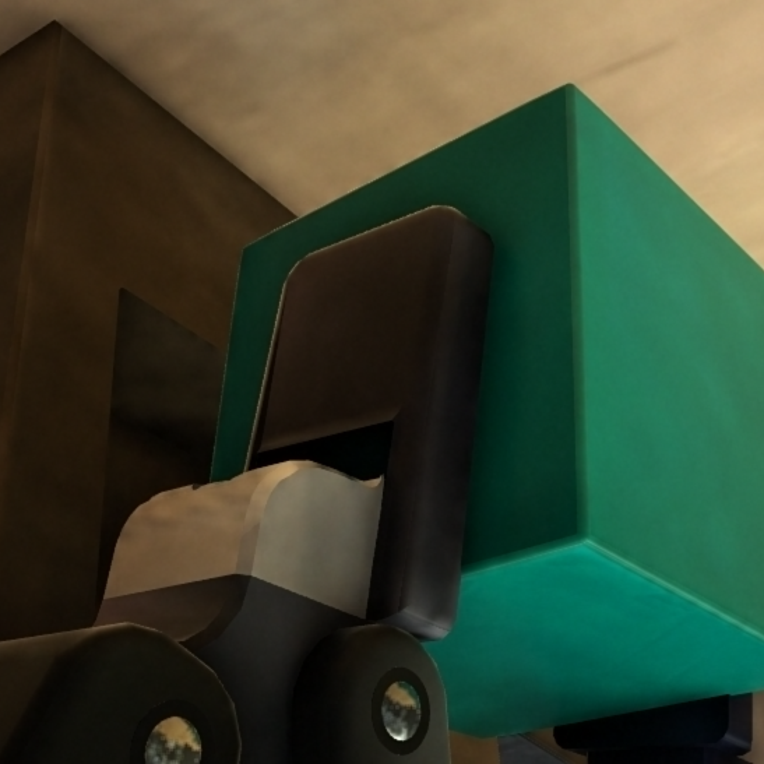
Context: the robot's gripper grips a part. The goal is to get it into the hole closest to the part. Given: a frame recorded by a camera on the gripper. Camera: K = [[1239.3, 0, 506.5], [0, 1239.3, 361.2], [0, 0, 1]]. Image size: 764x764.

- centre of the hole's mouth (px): (255, 536)
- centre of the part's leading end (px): (366, 501)
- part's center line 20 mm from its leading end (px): (508, 455)
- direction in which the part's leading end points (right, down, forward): [-0.80, 0.30, 0.52]
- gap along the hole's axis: 17.3 mm
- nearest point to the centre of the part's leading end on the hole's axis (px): (372, 488)
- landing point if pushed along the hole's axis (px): (247, 549)

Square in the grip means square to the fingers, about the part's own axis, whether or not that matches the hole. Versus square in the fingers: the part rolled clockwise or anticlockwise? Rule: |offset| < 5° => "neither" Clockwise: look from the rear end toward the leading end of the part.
neither

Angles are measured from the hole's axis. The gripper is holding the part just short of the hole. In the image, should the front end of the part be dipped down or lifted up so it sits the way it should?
down

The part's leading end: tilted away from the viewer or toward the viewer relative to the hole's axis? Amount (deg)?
9° away

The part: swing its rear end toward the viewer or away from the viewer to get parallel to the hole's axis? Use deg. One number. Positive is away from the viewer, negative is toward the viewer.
+9

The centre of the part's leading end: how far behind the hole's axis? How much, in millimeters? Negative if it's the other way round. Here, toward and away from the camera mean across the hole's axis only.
-2.5

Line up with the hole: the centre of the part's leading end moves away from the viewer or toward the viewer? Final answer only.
away

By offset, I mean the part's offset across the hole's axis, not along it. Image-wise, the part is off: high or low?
Low

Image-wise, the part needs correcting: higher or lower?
Higher
